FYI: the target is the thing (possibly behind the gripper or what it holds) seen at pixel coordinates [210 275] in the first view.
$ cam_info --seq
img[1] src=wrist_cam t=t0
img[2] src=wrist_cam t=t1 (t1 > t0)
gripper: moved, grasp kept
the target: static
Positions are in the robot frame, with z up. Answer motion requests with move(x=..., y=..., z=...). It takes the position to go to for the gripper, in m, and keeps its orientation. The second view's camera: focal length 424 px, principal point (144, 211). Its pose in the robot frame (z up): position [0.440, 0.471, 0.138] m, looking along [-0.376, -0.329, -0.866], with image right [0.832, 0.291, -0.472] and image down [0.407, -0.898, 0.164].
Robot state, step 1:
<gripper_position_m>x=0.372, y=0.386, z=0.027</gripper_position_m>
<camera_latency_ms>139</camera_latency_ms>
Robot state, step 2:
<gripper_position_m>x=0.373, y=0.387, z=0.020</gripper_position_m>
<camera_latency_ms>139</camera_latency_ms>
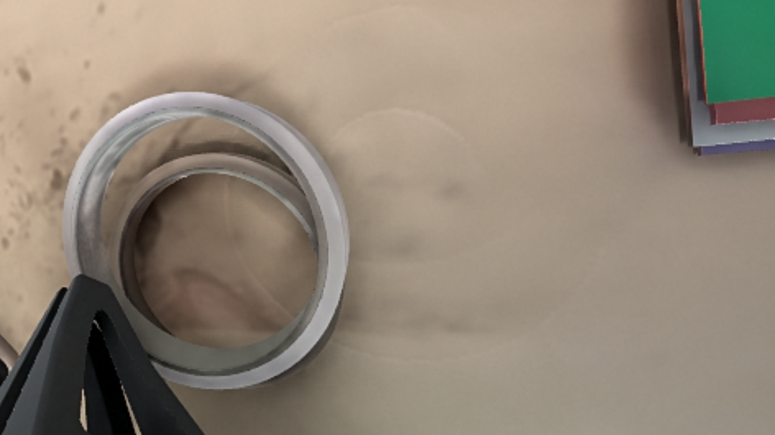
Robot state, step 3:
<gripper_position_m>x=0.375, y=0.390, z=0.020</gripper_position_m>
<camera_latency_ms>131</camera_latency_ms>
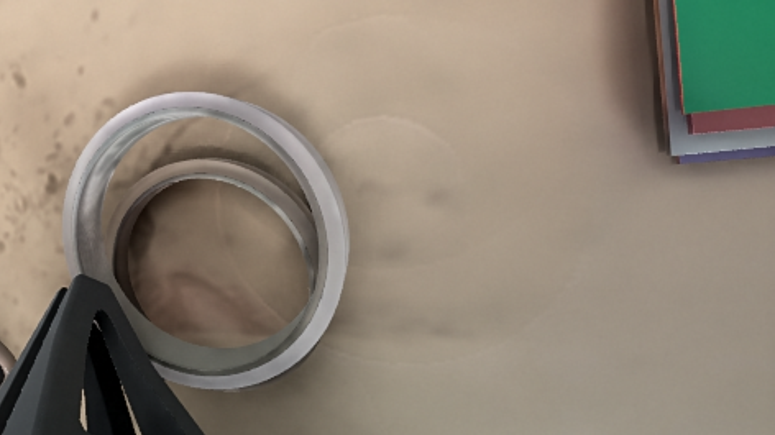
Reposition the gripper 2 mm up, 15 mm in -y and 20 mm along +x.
move(x=0.395, y=0.375, z=0.022)

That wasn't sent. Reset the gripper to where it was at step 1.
move(x=0.372, y=0.386, z=0.027)
